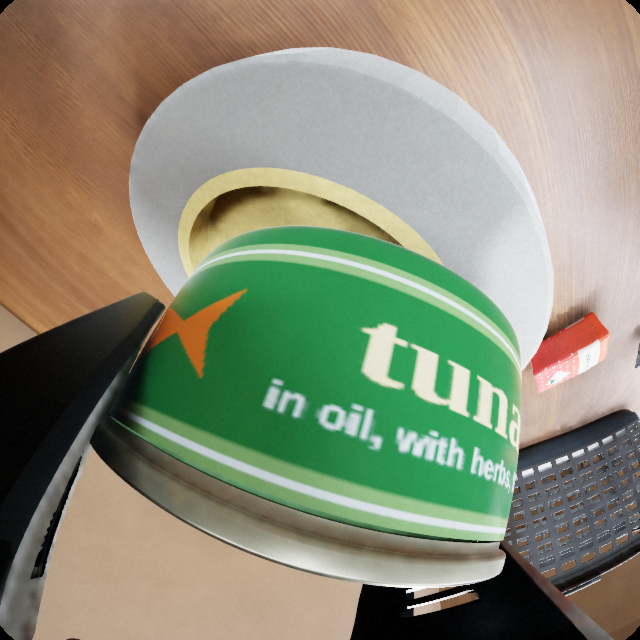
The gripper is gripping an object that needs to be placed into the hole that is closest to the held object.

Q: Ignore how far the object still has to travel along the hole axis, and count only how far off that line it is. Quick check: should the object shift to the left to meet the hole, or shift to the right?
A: It should shift to the left.
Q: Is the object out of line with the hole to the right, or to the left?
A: right
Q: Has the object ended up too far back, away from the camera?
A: No
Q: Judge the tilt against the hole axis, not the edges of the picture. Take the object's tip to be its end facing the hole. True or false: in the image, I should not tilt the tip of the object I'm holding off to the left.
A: True
